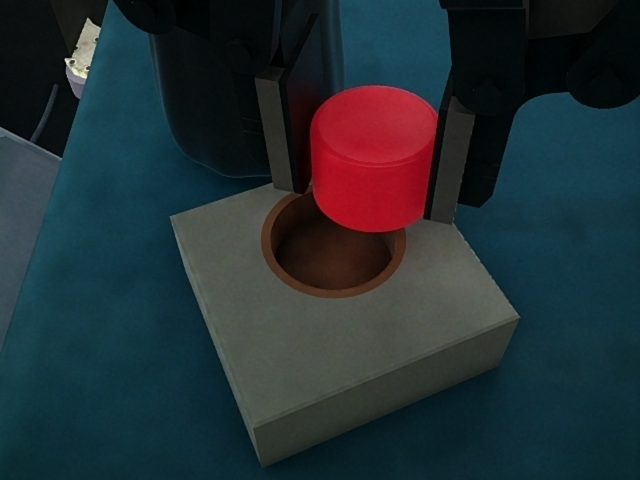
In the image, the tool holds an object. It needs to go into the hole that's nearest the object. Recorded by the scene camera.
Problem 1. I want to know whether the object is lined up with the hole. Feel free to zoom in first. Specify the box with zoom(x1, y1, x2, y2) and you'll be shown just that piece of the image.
zoom(120, 60, 460, 400)
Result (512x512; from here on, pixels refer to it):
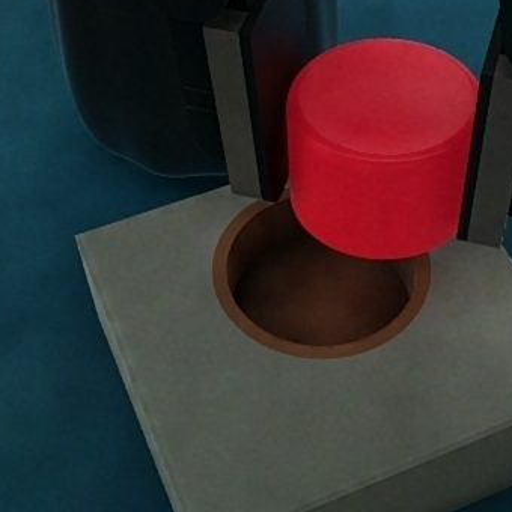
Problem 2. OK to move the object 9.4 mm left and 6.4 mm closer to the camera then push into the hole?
Not yet. Swing the object's back end 4° closer to the camera, pivoting on its leading end. Then make that move, and push it straight in.
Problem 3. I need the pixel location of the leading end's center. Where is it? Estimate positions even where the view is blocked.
(381, 190)
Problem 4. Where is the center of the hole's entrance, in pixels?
(321, 265)
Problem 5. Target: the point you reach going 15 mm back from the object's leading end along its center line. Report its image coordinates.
(384, 121)
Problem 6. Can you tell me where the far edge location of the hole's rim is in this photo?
(326, 193)
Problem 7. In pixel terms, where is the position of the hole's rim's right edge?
(416, 270)
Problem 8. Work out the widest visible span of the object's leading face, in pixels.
183
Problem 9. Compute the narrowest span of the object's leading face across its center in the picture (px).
129
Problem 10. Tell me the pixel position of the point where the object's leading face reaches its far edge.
(383, 129)
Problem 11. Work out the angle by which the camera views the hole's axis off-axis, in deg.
37
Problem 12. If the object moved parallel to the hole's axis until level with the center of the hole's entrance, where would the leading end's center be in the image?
(377, 239)
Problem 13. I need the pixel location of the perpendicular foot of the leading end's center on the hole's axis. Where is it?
(322, 217)
